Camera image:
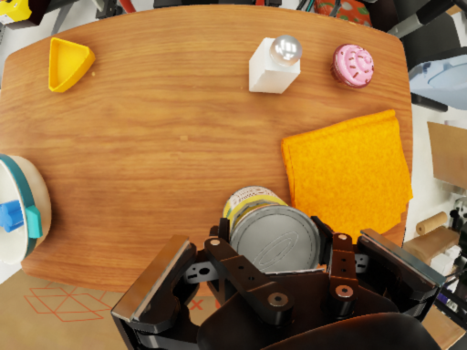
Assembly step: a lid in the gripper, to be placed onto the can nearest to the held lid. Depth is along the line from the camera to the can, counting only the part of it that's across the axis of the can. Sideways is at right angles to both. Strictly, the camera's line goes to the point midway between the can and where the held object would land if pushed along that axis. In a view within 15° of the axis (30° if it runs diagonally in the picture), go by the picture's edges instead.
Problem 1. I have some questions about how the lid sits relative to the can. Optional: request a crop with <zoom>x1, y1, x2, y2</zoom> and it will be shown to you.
<zoom>190, 170, 350, 330</zoom>
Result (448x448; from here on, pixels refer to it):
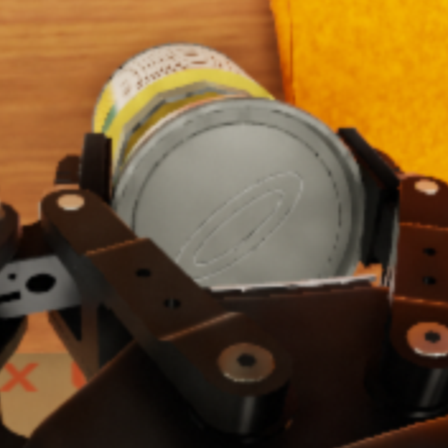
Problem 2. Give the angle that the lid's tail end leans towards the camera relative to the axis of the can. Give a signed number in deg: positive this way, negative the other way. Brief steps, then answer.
Leading end at x=231, y=217
10 mm back along its center line: x=239, y=228
If it were straight, that would be at x=241, y=235
The difference has a component of 6.9 px closer to the camera
At about 3.47 px/mm, that's 6.9 / 3.47 = 2.0 mm
Its tail end leans asin(2.0 / 10) = 12° that way, so its leading end points farther from the camera
=> 12
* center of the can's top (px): x=205, y=177
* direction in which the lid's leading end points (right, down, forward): [-0.01, 0.05, 1.00]
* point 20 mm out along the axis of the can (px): x=220, y=205
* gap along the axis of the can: 30.1 mm
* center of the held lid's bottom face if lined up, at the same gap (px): x=229, y=221
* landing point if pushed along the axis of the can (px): x=207, y=173
